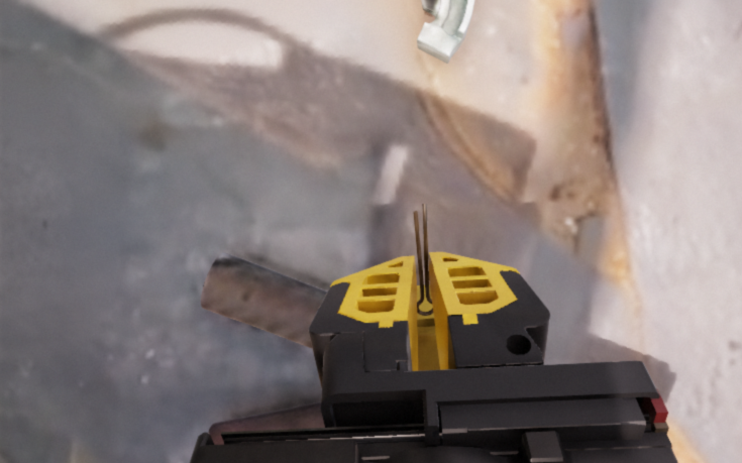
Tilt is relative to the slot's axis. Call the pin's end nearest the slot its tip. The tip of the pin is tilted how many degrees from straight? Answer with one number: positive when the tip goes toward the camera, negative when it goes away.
-9°
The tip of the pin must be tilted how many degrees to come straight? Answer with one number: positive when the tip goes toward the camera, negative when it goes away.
+9°
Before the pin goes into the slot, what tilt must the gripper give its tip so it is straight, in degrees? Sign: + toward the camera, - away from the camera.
+9°
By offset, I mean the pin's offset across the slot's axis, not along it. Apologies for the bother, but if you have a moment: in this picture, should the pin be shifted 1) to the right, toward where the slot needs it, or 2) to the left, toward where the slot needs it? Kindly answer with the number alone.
1
